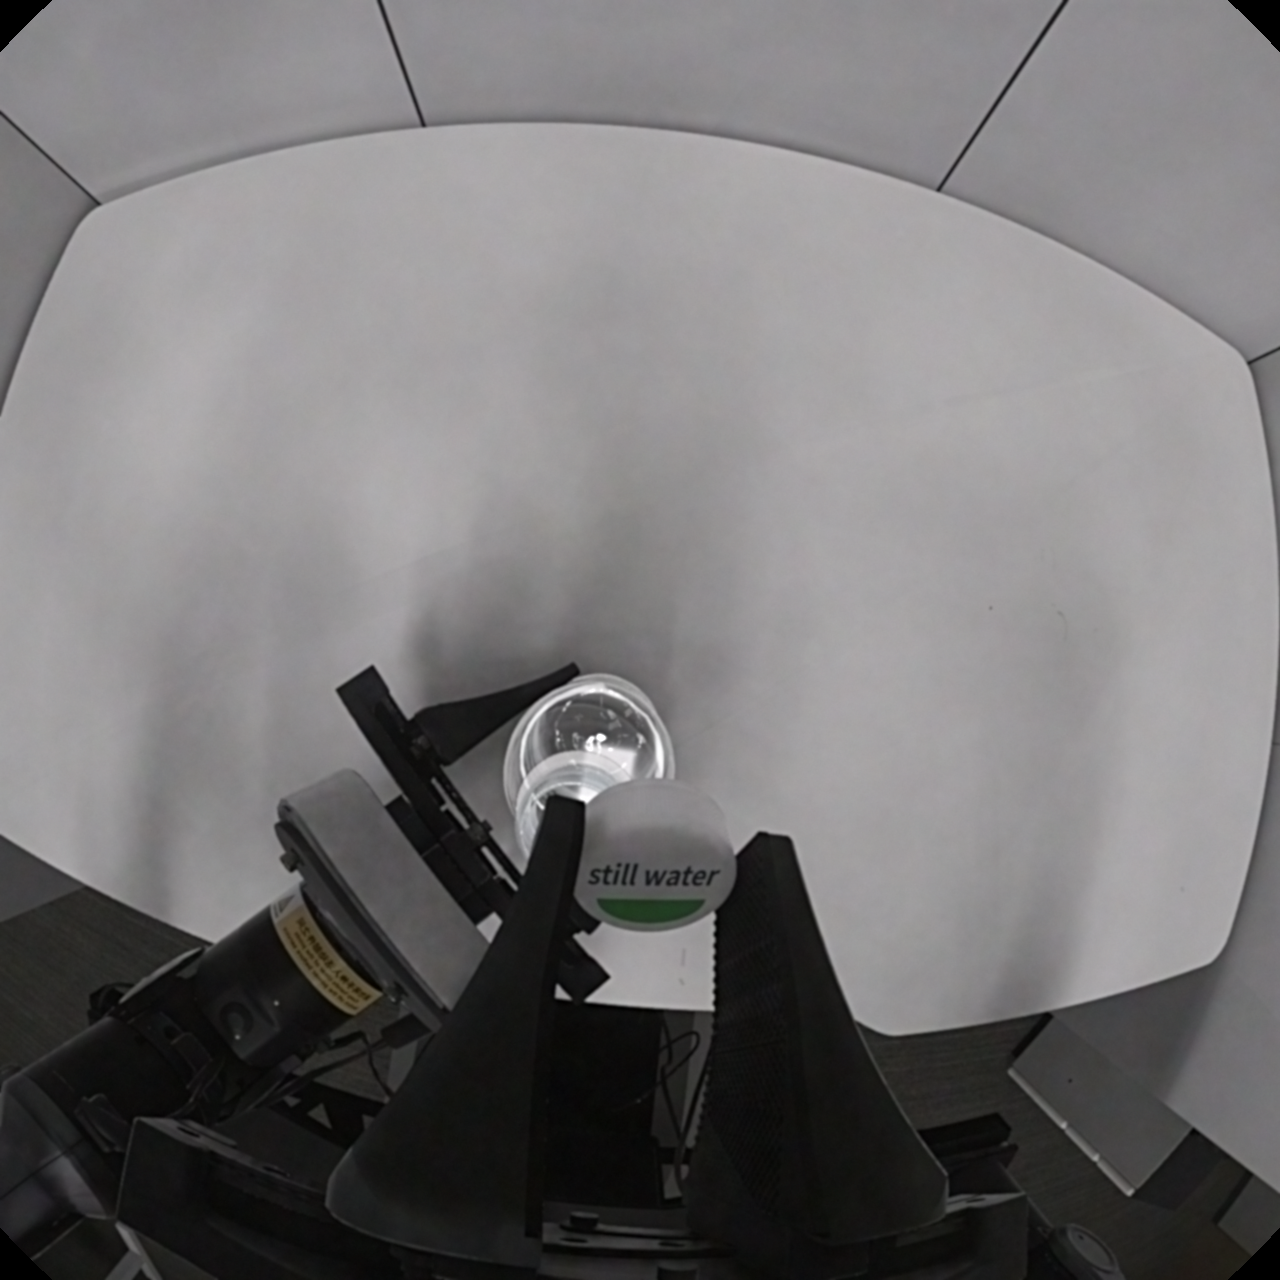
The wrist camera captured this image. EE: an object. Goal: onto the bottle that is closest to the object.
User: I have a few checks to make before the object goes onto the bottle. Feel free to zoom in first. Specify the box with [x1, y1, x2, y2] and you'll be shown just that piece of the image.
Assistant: [390, 590, 840, 1040]
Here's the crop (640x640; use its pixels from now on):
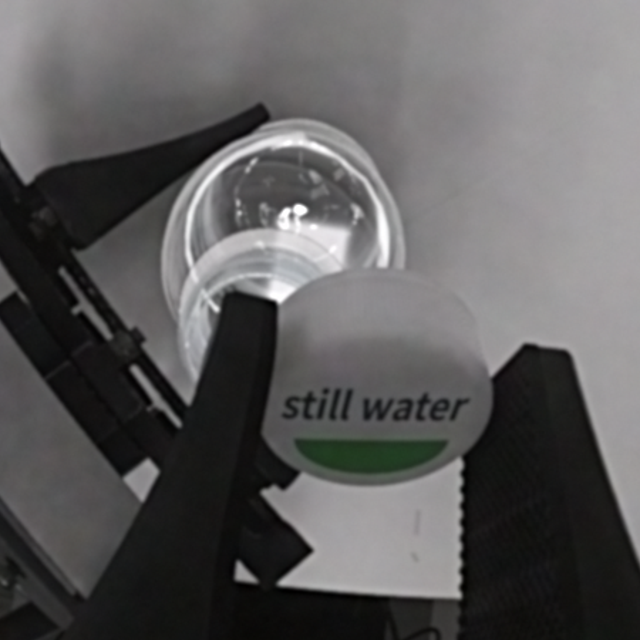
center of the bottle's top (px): (259, 346)
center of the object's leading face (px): (370, 355)
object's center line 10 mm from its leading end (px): (374, 405)
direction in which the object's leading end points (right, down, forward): [-0.04, -0.40, 0.92]
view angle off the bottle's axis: 18 deg
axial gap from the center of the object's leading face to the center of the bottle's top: 14.8 mm
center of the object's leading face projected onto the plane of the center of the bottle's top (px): (365, 327)
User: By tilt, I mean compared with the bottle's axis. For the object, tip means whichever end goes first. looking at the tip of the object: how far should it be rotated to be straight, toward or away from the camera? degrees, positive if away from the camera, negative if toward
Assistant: +25°
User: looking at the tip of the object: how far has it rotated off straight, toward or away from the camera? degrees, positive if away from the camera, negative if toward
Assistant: -25°
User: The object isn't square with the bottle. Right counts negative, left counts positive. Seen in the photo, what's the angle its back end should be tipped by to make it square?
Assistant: 2°
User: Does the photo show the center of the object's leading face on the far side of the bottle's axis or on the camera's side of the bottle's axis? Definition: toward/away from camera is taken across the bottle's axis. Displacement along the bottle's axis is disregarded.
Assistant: camera's side
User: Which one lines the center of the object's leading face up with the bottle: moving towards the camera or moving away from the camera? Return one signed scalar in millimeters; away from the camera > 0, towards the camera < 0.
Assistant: 4.3
